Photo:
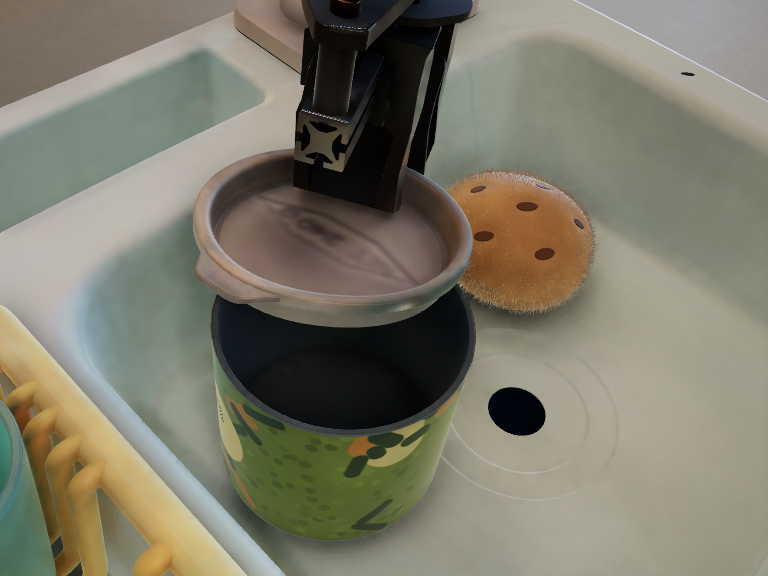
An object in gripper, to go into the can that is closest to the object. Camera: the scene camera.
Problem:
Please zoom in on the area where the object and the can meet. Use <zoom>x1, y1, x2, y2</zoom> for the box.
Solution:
<zoom>120, 70, 570, 520</zoom>
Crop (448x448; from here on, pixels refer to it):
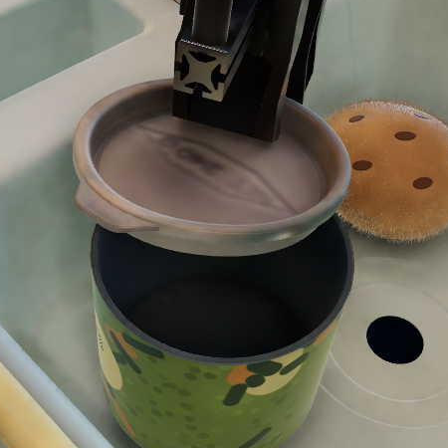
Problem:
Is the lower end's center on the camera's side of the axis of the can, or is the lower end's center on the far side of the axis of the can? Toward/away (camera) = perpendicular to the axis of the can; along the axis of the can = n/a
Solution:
far side
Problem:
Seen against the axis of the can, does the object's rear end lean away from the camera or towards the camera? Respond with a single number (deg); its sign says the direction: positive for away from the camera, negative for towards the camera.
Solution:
11
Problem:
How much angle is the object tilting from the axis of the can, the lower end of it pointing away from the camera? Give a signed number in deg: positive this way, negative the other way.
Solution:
-11
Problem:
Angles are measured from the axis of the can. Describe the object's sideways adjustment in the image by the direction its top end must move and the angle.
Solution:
Left, 2°
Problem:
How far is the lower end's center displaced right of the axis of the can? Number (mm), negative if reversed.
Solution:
-5.1
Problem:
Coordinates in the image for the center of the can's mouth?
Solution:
(224, 248)
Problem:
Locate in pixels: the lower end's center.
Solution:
(210, 177)
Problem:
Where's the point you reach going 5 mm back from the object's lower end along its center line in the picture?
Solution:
(212, 160)
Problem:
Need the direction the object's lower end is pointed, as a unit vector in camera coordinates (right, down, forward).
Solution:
[-0.16, 0.78, 0.61]
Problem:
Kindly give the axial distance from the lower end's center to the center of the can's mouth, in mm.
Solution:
10.4 mm
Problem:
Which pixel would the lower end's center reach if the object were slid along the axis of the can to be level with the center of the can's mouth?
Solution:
(207, 206)
